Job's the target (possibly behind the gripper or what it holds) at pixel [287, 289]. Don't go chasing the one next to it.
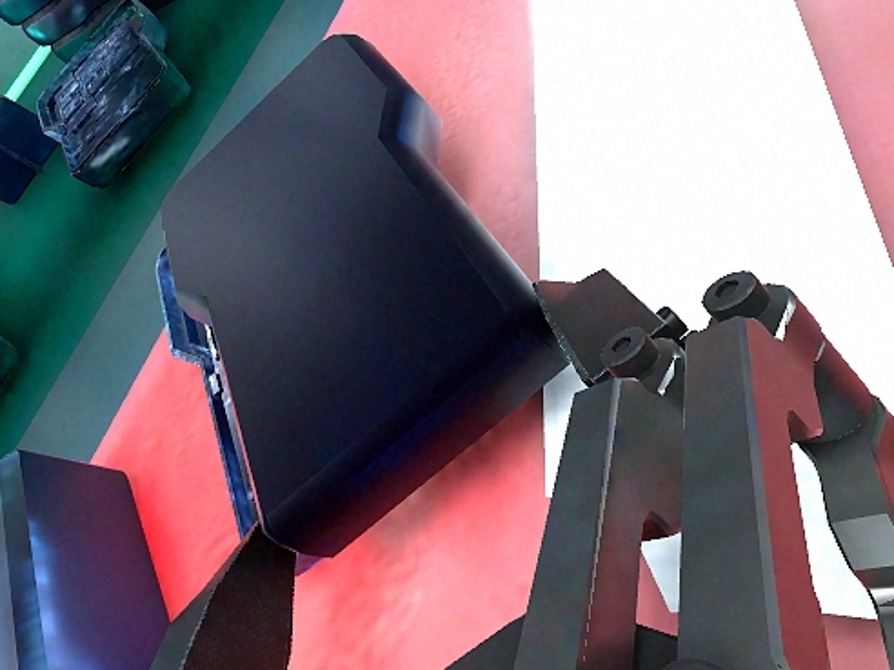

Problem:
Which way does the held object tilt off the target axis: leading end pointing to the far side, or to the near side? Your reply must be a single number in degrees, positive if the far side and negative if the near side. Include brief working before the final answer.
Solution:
If it were straight, the held object would be seen about 47° from end-on
It's seen about 48° from end-on
Its rear end leans 48 - 47 = 1° to the far side, so its leading end points to the near side
Answer: -1
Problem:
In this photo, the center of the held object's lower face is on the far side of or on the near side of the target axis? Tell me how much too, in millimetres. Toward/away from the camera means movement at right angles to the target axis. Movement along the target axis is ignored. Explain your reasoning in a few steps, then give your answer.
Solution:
Leading end at [346, 263], target at [287, 289]
Gap along the axis ≈ 1.9 mm
Pushed straight on, it lands at [350, 266]
Its miss has a component of 40.5 px to the near side
Scale that way ≈ 2.09 px/mm
Offset = 40.5 / 2.09 = 19.4 mm
Answer: 19.4 mm to the near side
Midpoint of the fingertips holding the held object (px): [410, 394]
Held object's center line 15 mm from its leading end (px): [314, 241]
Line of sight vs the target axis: 50°
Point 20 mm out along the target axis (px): [242, 264]
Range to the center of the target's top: 20.7 cm
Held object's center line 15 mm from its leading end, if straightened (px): [314, 242]
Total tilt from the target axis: 1°
